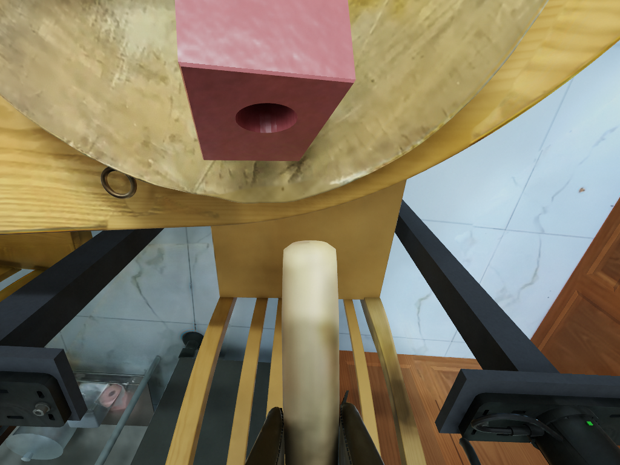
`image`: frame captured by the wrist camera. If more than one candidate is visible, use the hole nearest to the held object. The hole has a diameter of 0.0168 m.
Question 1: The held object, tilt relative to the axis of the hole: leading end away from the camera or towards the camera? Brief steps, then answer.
If it were straight, the held object would be seen about 88° from end-on
It's seen about 102° from end-on
Its tail end leans 102 - 88 = 14° away from the camera, so its leading end points towards the camera
Answer: Towards

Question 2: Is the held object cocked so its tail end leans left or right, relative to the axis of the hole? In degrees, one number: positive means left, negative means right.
+3

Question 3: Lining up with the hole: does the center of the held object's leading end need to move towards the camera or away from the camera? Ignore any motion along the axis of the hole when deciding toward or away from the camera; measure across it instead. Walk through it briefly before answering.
Leading end at (309, 242), hole at (266, 119)
Gap along the axis ≈ 34.6 mm
Pushed straight in, it lands at (298, 112)
Its miss has a component of 5.2 px towards the camera
Scale that way ≈ 1.81 px/mm
Offset = 5.2 / 1.81 = 2.9 mm
Answer: Away

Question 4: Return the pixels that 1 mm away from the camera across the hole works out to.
1.8

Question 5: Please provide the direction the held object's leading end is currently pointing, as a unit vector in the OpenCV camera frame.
[-0.01, -0.99, -0.17]

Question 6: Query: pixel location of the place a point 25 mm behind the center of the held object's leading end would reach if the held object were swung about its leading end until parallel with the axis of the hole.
(318, 342)
